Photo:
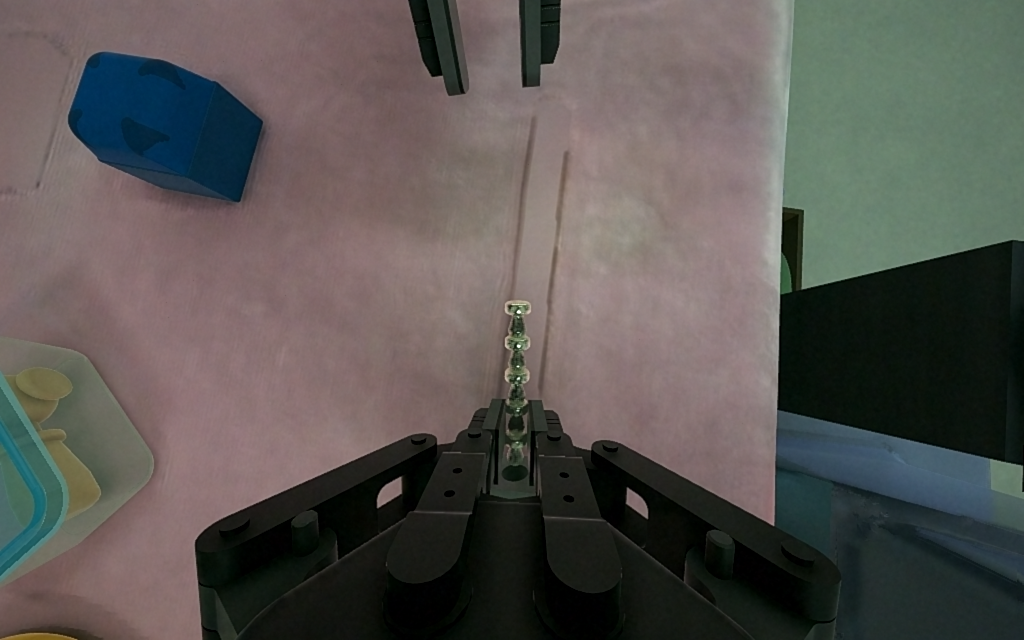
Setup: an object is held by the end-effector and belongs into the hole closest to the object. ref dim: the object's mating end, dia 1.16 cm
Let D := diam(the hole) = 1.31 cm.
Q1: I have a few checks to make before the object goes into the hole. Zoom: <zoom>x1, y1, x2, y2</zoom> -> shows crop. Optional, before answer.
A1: <zoom>440, 350, 590, 500</zoom>
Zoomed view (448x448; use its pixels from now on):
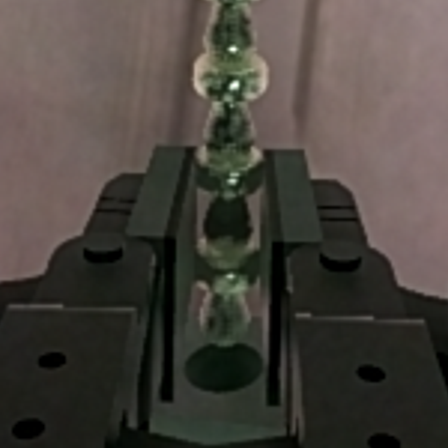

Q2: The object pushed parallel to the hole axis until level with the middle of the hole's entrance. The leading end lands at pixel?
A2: (225, 346)

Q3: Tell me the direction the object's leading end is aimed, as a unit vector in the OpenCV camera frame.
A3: [-0.01, 0.98, 0.21]

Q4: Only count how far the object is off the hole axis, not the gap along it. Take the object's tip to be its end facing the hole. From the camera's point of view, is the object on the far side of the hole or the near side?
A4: The far side

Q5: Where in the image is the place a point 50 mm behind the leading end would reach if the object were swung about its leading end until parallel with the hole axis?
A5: (201, 46)

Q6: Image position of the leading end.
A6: (224, 334)

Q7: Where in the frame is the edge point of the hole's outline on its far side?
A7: (221, 341)

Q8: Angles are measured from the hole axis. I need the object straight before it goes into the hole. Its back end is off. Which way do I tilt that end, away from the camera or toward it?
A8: Away from the camera.

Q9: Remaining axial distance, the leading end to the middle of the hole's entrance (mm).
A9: 2 mm

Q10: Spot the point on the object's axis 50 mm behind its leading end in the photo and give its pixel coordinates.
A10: (229, 52)

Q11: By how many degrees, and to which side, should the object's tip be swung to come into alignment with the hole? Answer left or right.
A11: 5 degrees, right

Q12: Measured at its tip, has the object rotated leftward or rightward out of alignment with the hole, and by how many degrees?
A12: Leftward, 5°

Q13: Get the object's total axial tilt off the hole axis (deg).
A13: 6°
